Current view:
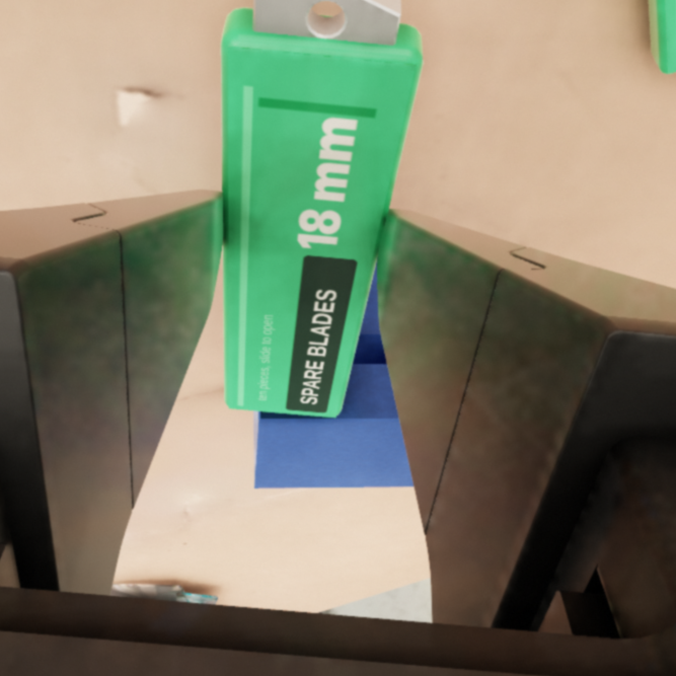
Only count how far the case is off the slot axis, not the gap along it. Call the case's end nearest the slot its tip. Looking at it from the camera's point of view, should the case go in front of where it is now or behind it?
behind
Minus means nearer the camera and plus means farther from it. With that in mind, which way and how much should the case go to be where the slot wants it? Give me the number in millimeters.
+18 mm
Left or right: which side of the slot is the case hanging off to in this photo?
left
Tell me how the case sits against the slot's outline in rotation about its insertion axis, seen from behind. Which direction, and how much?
Clockwise, 6 degrees
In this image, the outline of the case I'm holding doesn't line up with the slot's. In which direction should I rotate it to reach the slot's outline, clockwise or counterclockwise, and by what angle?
Counterclockwise, 6°.
